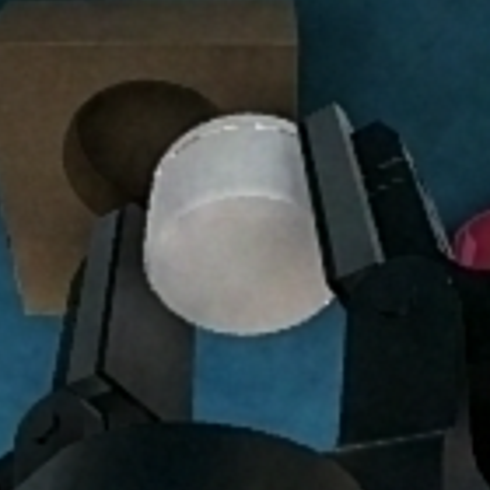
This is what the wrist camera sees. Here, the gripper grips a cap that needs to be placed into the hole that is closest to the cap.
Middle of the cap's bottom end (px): [245, 191]
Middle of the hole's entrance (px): [151, 163]
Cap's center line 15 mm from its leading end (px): [247, 249]
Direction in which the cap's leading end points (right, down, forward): [-0.01, -0.60, 0.80]
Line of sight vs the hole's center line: 32°
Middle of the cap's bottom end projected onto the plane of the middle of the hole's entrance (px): [246, 173]

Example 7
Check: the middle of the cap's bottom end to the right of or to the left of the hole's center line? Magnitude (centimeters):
1.72 cm right

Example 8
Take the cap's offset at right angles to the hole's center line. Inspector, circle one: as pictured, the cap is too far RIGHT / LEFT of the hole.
Right
